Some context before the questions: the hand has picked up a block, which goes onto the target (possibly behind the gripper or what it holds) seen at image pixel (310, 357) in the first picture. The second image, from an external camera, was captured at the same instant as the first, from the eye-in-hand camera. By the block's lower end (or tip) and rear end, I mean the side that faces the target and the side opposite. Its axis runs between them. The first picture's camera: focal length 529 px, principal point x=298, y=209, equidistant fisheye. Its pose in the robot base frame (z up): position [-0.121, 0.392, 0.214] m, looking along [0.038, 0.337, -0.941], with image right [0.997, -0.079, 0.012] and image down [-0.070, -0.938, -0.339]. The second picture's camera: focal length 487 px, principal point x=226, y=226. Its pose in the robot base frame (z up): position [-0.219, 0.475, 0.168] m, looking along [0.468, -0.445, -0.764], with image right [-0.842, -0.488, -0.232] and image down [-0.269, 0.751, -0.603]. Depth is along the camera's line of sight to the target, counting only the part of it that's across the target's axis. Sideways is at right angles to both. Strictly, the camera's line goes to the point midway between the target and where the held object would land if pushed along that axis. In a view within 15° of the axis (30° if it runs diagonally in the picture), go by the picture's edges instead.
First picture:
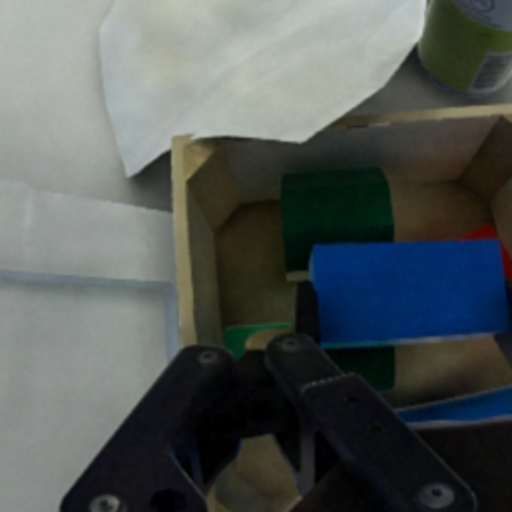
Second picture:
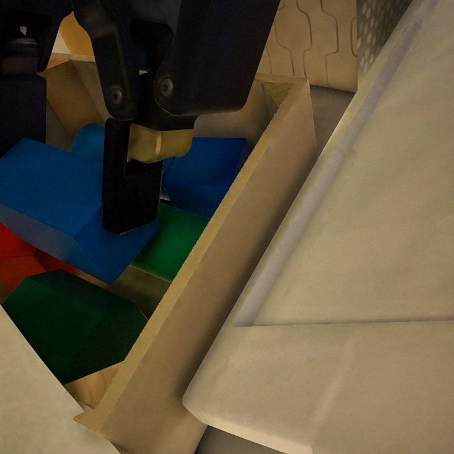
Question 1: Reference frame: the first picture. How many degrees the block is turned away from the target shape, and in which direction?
3° clockwise
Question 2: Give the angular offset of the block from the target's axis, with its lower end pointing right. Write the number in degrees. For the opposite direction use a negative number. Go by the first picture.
-1
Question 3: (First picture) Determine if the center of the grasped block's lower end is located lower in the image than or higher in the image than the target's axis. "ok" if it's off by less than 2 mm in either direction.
Higher
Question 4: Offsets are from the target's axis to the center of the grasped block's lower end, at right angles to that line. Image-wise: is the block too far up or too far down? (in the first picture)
Too far up
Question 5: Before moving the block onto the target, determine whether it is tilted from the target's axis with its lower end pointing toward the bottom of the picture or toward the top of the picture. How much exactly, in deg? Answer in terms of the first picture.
1 degree up
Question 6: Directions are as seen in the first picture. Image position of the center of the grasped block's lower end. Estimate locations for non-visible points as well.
x=394, y=303
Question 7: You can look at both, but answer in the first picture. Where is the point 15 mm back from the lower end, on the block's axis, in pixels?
x=404, y=296
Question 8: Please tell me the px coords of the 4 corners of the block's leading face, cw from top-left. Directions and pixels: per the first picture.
x=308, y=265, x=469, y=259, x=477, y=338, x=311, y=349
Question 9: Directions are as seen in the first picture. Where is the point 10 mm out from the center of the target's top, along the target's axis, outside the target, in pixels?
x=311, y=355
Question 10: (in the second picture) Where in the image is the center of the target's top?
x=168, y=225
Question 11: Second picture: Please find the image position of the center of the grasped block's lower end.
x=83, y=231
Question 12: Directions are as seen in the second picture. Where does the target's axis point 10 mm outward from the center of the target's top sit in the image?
x=159, y=208
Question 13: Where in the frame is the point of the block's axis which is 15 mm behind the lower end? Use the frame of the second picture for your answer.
x=64, y=206
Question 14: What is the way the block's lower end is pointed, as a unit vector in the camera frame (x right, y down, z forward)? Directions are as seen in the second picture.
[0.23, 0.62, 0.75]
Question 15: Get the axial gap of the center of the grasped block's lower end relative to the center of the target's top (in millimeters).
2.1
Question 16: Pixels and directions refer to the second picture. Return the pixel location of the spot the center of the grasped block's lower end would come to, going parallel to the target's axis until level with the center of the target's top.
x=85, y=234
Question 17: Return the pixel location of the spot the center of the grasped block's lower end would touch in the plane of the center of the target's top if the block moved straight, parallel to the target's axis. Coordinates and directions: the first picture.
x=393, y=304
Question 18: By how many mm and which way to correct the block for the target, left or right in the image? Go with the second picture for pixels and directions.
28.3 mm right
